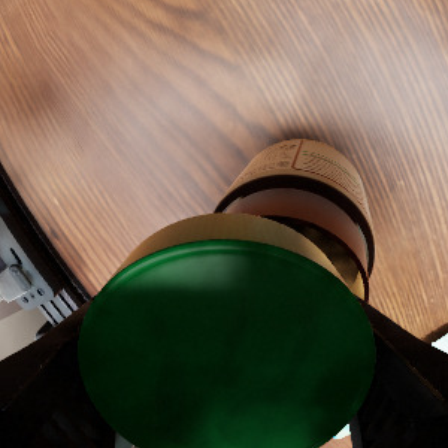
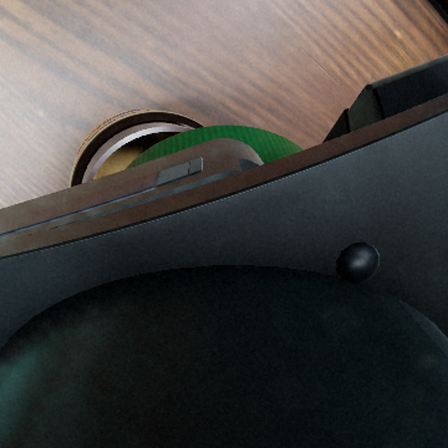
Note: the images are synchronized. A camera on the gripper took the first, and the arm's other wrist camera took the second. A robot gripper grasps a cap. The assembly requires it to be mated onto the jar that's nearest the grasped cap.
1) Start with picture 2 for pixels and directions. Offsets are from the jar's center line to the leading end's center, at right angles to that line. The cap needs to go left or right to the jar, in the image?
Left
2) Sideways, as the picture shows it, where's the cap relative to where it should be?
Too far right
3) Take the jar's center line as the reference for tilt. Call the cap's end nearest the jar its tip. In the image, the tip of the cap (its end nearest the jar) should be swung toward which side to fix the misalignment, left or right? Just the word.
left
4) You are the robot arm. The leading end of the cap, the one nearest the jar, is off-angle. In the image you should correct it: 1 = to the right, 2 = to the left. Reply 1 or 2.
2
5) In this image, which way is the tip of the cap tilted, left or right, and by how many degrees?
Right, 10 degrees
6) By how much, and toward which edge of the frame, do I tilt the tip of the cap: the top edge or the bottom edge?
20° toward the bottom edge
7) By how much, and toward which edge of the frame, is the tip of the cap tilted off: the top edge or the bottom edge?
20° toward the top edge
